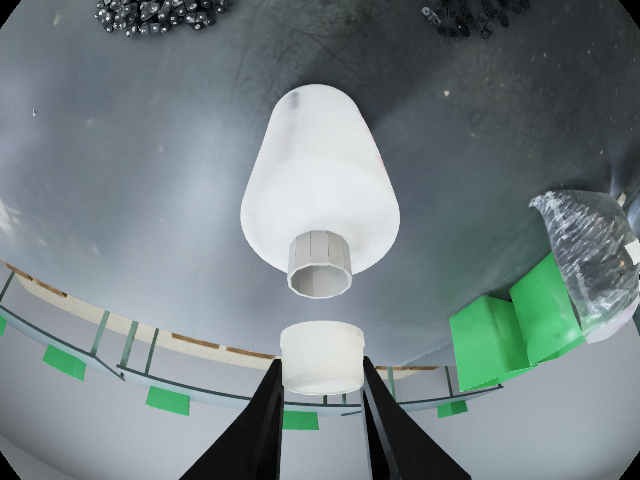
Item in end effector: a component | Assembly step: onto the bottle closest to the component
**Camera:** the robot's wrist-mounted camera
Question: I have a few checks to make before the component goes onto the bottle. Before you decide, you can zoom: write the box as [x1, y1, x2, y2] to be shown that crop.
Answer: [220, 240, 400, 420]
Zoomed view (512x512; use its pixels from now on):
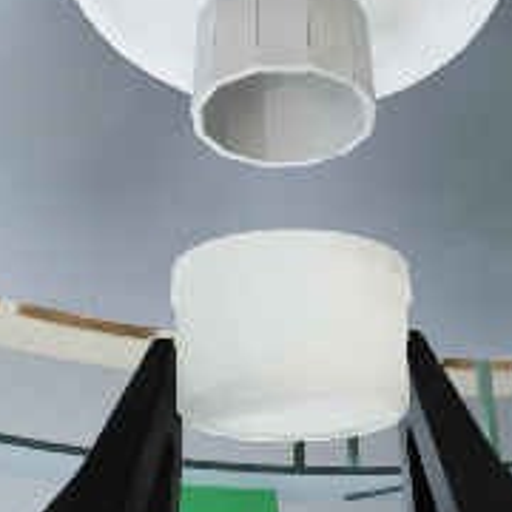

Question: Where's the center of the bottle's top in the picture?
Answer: (283, 120)

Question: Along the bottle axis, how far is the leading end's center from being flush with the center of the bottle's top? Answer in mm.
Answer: 23.8 mm

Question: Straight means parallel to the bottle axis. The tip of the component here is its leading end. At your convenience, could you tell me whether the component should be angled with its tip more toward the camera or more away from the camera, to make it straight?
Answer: Toward

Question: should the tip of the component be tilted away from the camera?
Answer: no

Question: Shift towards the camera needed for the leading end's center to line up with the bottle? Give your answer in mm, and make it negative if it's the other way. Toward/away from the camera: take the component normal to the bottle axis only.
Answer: 12.8

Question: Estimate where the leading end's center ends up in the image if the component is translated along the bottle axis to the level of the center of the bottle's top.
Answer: (288, 157)

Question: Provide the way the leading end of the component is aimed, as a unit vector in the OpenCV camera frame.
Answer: [-0.02, -0.71, 0.71]

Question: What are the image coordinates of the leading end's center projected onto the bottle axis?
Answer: (285, 247)
